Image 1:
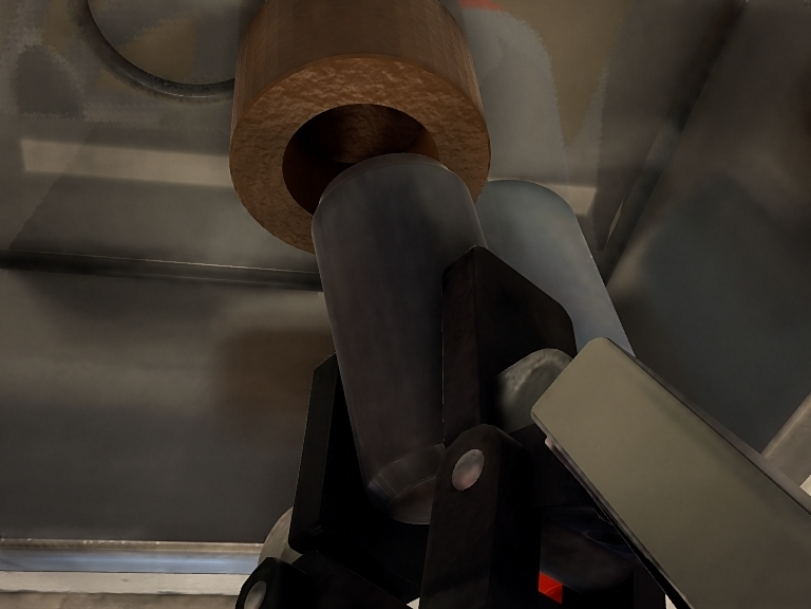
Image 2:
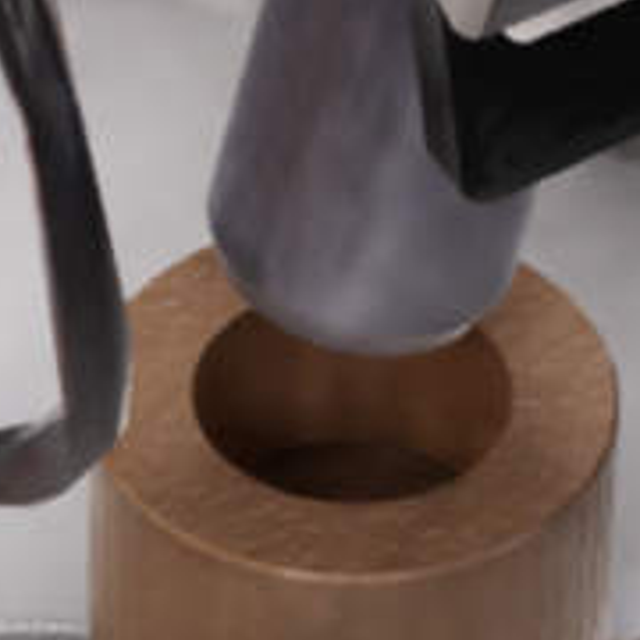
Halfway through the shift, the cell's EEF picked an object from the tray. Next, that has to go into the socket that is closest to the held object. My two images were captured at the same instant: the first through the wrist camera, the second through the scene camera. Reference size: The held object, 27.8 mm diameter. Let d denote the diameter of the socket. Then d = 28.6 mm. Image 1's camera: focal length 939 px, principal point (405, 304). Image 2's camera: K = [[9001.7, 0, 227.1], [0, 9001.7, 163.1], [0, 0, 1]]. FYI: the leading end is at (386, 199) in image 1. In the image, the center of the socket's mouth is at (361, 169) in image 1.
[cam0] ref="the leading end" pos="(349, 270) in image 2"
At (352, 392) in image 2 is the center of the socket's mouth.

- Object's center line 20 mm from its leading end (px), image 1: (412, 295)
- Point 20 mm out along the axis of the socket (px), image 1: (366, 245)
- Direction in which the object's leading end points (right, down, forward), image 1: [-0.21, -0.83, 0.51]
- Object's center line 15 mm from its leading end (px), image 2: (389, 137)
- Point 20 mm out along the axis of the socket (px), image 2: (355, 223)
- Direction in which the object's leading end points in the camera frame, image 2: [-0.22, 0.78, 0.59]
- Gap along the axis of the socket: 10.6 mm
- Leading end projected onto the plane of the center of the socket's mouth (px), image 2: (348, 358)
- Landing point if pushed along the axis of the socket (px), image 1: (383, 160)
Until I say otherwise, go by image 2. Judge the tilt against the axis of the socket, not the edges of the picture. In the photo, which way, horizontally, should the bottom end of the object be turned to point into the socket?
Right
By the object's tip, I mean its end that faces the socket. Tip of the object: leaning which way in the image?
Left
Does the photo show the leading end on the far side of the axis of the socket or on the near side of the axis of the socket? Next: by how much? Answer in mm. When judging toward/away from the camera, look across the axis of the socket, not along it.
4.3 mm to the far side
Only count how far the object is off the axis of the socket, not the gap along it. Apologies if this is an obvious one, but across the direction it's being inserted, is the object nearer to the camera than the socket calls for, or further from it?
further
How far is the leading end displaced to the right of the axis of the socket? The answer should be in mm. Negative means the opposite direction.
-0.5
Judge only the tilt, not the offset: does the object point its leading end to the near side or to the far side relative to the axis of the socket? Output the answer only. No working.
Near side
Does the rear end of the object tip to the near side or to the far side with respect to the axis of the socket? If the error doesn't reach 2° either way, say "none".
Far side
